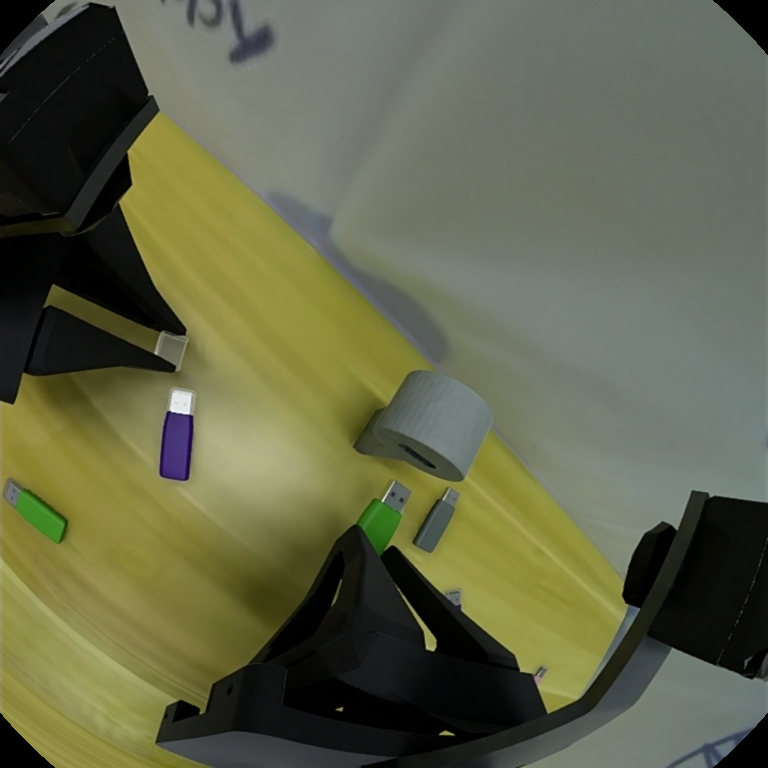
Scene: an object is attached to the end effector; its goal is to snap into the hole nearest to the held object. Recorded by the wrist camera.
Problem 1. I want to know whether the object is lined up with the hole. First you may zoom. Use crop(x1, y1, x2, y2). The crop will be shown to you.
crop(330, 370, 490, 530)
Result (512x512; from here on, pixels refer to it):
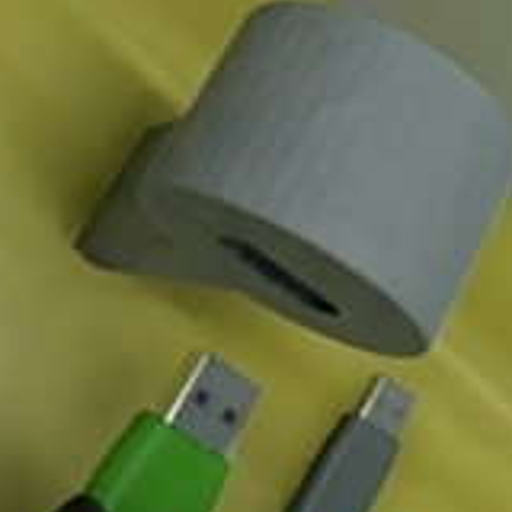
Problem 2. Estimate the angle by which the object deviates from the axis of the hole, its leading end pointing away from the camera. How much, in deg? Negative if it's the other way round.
1
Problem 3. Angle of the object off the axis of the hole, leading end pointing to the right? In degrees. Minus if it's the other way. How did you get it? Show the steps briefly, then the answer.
Leading end at (227, 368)
20 mm back along its center line: (156, 488)
If it were straight, that would be at (156, 488)
The difference has a component of 0.0 px to the left
At about 7.15 px/mm, that's 0.0 / 7.15 = 0.0 mm
Its tail end leans asin(0.0 / 20) = 0° that way
Final answer: 0
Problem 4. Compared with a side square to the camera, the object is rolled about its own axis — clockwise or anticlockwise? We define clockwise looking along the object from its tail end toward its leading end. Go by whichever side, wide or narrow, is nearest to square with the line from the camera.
Clockwise
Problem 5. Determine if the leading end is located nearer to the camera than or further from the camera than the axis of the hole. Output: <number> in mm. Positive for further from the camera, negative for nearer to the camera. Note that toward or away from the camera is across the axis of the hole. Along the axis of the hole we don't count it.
4.7
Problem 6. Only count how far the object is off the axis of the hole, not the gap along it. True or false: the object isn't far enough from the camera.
False
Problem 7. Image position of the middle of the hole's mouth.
(279, 277)
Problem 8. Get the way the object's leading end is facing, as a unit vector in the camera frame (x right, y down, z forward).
[0.51, -0.78, 0.37]
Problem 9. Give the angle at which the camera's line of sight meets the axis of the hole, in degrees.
76
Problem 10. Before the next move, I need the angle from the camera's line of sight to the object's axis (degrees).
81
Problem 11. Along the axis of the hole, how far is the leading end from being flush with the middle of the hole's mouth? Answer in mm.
14.3 mm
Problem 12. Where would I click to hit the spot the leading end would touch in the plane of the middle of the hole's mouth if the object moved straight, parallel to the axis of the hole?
(276, 284)
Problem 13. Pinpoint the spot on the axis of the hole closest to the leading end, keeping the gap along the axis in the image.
(229, 363)
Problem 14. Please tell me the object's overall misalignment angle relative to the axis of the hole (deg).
1
